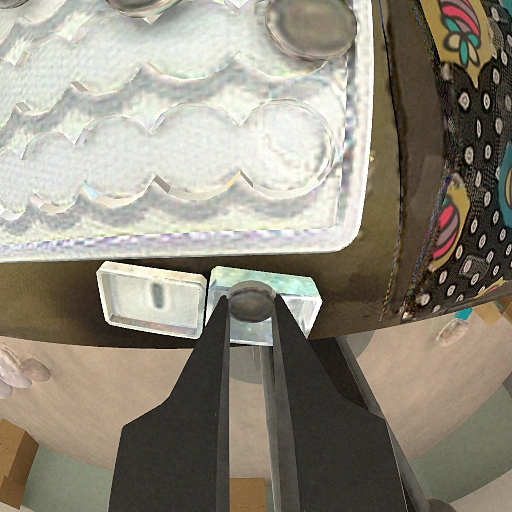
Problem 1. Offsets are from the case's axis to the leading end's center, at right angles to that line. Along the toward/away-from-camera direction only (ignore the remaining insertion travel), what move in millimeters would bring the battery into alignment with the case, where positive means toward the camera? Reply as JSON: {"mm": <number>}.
{"mm": -8.4}
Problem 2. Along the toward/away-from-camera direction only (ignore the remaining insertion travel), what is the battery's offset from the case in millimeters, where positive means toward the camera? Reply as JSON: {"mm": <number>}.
{"mm": 8.4}
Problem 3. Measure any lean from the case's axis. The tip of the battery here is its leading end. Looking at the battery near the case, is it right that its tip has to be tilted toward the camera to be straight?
No
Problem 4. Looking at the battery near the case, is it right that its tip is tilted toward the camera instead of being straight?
Yes
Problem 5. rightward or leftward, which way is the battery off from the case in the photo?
leftward
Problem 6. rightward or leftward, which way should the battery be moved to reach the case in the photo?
rightward
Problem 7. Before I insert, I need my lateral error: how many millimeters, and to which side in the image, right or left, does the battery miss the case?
2.0 mm, left
